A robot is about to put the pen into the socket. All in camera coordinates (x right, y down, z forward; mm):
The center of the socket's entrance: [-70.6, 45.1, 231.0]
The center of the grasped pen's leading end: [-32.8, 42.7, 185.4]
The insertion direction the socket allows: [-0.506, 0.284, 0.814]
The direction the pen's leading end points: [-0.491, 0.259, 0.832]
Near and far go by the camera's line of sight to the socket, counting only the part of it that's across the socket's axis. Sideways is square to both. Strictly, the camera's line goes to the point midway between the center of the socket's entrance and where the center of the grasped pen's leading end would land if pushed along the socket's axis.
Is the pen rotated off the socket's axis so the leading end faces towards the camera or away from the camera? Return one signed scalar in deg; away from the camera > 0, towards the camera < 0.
2
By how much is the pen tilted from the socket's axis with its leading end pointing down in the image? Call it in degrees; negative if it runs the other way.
-1
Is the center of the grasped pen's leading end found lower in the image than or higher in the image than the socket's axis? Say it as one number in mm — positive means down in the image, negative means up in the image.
15.9
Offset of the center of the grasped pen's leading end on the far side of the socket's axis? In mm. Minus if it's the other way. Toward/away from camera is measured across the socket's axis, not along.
4.4
